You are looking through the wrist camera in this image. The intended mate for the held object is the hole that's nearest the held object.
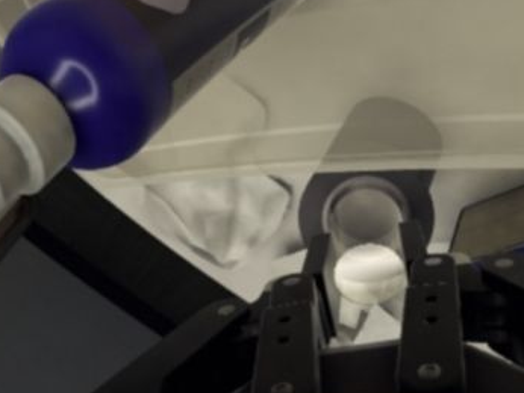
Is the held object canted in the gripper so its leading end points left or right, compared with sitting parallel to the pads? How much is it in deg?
Left, 0.8°
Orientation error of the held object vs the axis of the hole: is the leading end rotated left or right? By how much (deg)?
Left, 1.6°
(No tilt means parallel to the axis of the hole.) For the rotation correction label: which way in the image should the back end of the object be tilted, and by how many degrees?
Left, 1.6°
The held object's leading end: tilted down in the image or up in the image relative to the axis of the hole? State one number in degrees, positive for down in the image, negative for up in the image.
-11.2
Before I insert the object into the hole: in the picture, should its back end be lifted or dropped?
Lifted
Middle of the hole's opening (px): [366, 219]
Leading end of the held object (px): [366, 221]
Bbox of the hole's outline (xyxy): [326, 180, 405, 256]
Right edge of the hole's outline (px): [406, 219]
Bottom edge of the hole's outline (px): [366, 257]
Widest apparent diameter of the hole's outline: 79 px
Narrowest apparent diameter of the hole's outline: 76 px
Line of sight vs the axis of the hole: 13.9°
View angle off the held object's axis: 25.4°
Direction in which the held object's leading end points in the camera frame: [-0.03, -0.53, 0.85]
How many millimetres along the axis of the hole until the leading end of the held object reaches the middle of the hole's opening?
Can't tell exactly from nearly end-on: roughly 1 to 23 mm. A side view would settle it.
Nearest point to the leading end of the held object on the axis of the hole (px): [366, 222]
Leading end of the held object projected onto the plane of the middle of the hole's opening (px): [366, 218]
